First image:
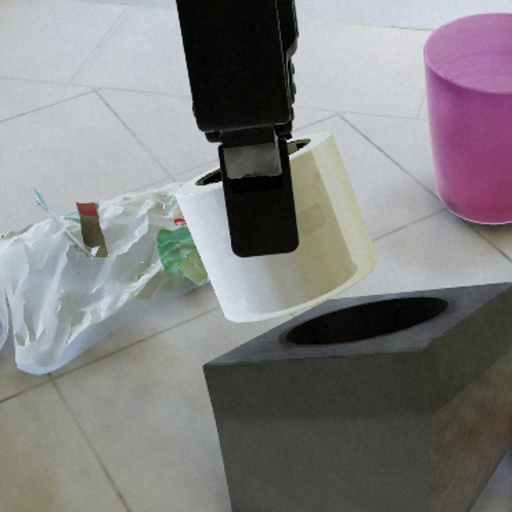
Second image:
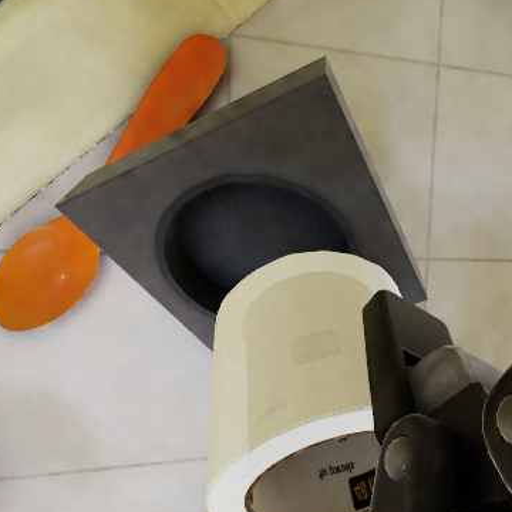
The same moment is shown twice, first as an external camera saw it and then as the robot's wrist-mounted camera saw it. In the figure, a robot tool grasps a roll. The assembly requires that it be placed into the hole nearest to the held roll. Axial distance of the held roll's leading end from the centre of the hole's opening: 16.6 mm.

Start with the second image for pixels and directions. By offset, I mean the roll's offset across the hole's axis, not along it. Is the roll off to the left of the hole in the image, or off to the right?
It's off to the right.
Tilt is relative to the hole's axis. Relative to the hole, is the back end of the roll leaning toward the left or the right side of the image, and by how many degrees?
Toward the right side, 9.8 degrees
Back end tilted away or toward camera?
toward
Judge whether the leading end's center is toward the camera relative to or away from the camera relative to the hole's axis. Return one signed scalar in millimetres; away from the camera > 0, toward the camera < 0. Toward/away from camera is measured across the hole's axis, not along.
8.3
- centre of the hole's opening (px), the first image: (366, 319)
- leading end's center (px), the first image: (301, 287)
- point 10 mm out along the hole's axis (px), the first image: (361, 293)
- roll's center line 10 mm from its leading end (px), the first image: (291, 261)
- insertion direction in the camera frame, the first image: [0.21, 0.96, 0.17]
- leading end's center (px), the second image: (312, 324)
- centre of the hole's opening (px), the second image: (260, 263)
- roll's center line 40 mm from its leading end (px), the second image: (337, 448)
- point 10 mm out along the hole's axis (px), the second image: (256, 284)
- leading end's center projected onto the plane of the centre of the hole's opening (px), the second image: (313, 288)
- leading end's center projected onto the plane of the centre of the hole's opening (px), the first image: (311, 331)
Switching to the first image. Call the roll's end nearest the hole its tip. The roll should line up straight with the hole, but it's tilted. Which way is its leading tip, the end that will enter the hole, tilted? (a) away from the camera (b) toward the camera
a
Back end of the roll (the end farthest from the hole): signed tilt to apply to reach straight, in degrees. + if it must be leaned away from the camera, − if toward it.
5.6°
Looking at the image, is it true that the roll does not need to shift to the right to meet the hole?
No
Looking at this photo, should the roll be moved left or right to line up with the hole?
It should be moved right.
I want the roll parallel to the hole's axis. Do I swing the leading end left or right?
left
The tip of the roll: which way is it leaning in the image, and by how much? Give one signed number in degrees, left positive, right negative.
-8.3°
